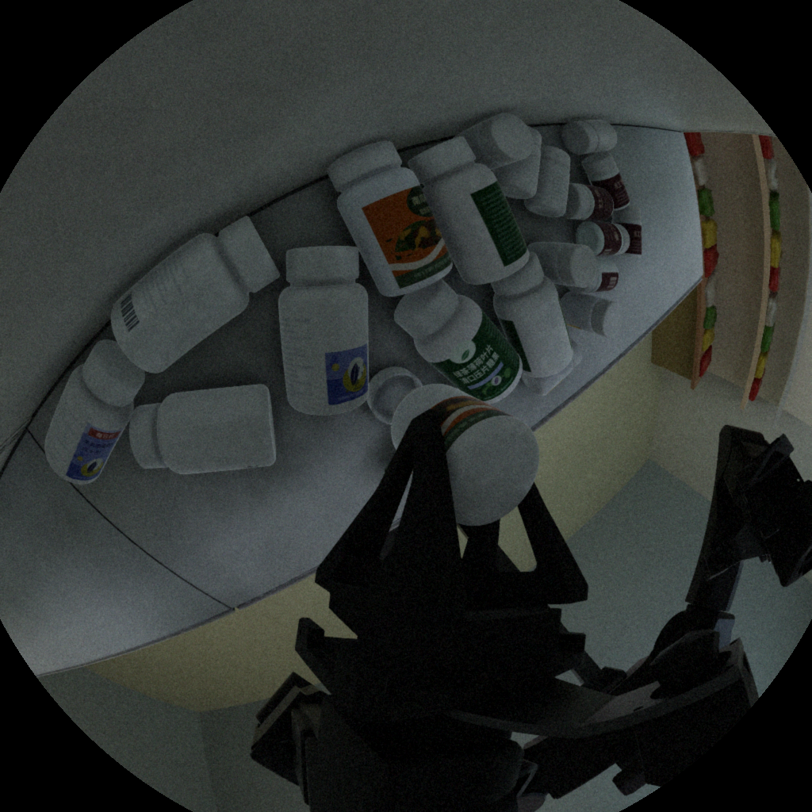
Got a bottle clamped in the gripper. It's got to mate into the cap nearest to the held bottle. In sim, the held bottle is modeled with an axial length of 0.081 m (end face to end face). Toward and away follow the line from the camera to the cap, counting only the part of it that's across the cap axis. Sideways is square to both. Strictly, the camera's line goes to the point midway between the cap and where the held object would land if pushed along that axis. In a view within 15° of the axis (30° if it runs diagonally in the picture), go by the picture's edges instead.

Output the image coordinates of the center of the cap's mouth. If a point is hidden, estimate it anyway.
[399, 399]

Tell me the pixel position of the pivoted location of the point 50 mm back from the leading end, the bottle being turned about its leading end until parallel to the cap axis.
[462, 461]

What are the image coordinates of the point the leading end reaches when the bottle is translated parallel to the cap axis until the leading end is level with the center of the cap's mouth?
[398, 393]

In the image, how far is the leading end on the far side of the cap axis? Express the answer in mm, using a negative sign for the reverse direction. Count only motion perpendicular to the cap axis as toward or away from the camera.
-4

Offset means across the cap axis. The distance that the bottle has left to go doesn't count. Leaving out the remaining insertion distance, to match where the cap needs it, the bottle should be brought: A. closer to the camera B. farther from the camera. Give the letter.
B

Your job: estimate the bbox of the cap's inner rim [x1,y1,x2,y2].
[374, 375, 422, 422]

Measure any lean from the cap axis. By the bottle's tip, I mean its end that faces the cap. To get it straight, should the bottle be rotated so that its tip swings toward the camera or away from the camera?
Toward the camera

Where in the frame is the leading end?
[419, 415]

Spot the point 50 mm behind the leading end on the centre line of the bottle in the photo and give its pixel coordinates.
[459, 448]

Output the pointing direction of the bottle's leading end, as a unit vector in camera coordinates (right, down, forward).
[-0.33, -0.27, 0.90]

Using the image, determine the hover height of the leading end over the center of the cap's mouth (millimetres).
35 mm

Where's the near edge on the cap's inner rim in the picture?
[383, 383]
